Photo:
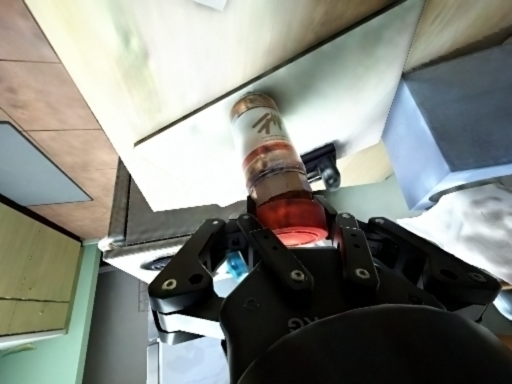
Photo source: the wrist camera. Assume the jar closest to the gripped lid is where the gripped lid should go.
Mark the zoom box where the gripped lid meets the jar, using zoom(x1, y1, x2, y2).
zoom(230, 150, 360, 280)
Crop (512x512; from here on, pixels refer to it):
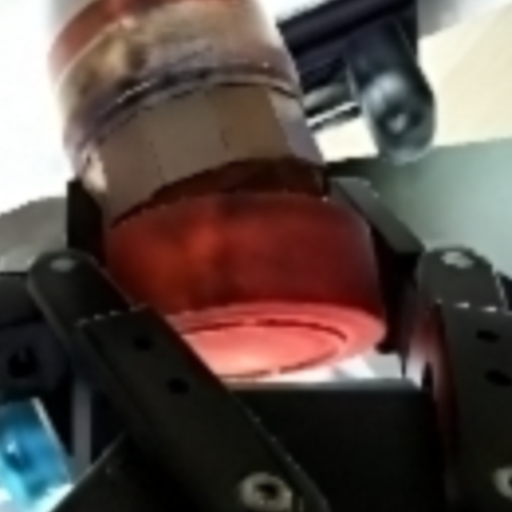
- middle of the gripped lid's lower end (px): (227, 252)
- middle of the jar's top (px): (217, 220)
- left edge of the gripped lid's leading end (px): (96, 270)
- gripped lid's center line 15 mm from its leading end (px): (236, 325)
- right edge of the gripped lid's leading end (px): (370, 233)
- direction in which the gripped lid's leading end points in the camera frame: [-0.03, -0.87, 0.48]
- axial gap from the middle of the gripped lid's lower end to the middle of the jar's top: 6.9 mm
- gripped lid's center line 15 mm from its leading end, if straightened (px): (252, 322)
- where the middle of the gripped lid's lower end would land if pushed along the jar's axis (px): (217, 223)
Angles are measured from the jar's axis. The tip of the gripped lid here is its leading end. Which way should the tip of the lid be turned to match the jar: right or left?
Left
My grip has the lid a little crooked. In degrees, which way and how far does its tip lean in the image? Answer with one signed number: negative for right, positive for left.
-12°
